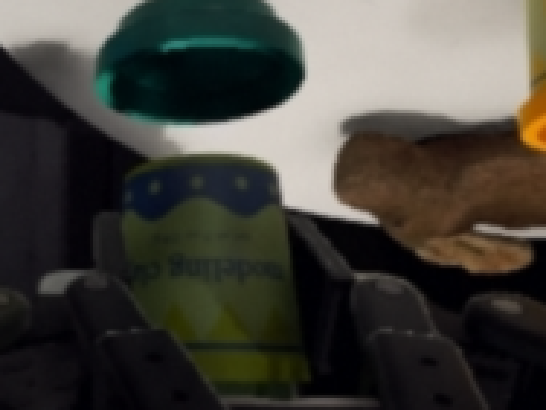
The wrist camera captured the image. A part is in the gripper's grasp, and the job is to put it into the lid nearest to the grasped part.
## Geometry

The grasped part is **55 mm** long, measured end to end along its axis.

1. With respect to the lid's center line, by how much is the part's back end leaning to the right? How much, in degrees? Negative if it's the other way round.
1

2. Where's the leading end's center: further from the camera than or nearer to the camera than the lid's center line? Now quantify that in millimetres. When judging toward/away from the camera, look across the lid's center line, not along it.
6 mm further

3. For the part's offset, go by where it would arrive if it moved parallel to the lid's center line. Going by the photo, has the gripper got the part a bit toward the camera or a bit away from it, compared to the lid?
A bit away from the camera, 6 mm.

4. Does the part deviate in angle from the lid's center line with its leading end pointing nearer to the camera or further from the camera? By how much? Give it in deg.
0°

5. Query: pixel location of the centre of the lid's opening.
[197, 88]

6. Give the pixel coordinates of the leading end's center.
[199, 175]

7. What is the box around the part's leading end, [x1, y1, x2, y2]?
[124, 151, 277, 195]

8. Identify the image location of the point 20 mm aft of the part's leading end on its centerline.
[202, 255]

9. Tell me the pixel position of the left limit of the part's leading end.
[124, 179]

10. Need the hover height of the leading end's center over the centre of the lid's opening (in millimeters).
21

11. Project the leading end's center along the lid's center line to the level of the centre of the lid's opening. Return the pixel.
[197, 98]

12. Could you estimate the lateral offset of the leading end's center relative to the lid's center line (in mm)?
6
